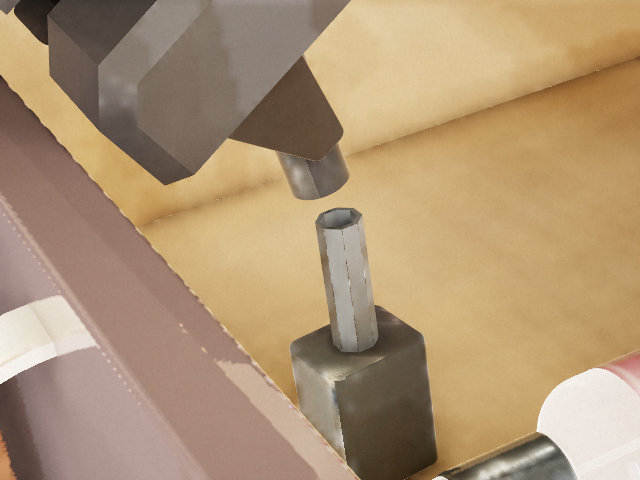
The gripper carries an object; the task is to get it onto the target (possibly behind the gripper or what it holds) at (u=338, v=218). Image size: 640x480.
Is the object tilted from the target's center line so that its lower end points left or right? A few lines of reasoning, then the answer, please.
Lower end at (320, 181)
10 mm back along its center line: (308, 151)
If it were straight, that would be at (315, 148)
The difference has a component of 7.0 px left
At about 3.7 px/mm, that's 7.0 / 3.7 = 1.9 mm
Its top leans asin(1.9 / 10) = 11° that way, so its lower end points right
Answer: right
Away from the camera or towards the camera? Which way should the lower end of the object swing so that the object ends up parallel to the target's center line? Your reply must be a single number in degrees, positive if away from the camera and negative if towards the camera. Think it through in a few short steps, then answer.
Lower end at (320, 181)
10 mm back along its center line: (308, 151)
If it were straight, that would be at (315, 148)
The difference has a component of 1.4 px towards the camera
At about 1.6 px/mm, that's 1.4 / 1.6 = 0.9 mm
Its top leans asin(0.9 / 10) = 5° that way, so its lower end points away from the camera
Answer: -5
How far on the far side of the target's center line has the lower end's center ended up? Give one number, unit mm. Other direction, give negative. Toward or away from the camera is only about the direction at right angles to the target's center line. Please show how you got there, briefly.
Lower end at (320, 181), target at (338, 218)
Gap along the axis ≈ 7.2 mm
Pushed straight on, it lands at (323, 204)
Its miss has a component of 16.0 px away from the camera
Scale that way ≈ 1.72 px/mm
Offset = 16.0 / 1.72 = 9.3 mm
Answer: 9.3
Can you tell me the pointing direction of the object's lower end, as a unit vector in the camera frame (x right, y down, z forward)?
[0.31, 0.78, 0.55]
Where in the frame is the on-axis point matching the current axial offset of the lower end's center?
(335, 194)
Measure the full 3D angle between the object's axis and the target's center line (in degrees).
12°
